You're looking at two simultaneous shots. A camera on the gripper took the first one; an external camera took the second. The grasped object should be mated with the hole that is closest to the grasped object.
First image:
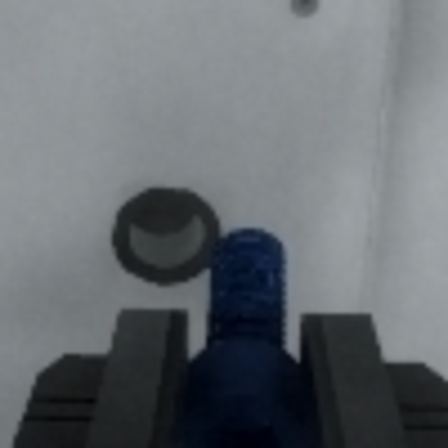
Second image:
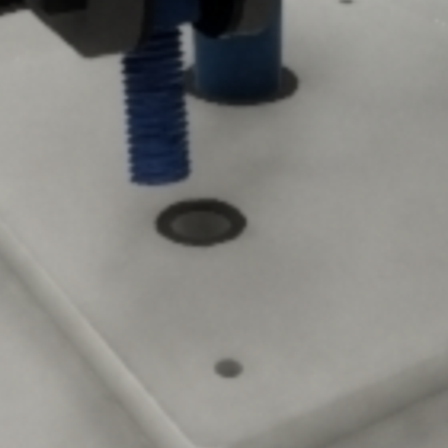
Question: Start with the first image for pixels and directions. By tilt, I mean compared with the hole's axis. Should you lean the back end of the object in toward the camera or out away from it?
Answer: toward

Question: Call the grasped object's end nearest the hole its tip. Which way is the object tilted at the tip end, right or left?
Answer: Right

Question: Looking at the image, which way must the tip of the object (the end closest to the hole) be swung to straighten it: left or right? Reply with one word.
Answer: left

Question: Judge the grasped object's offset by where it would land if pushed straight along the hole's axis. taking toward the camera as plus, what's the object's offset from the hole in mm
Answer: +1.3 mm

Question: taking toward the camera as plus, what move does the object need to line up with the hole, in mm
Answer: -1.3 mm

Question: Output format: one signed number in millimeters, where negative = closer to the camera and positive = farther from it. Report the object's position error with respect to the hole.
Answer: -1.3

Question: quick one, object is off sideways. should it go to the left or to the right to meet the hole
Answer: to the left
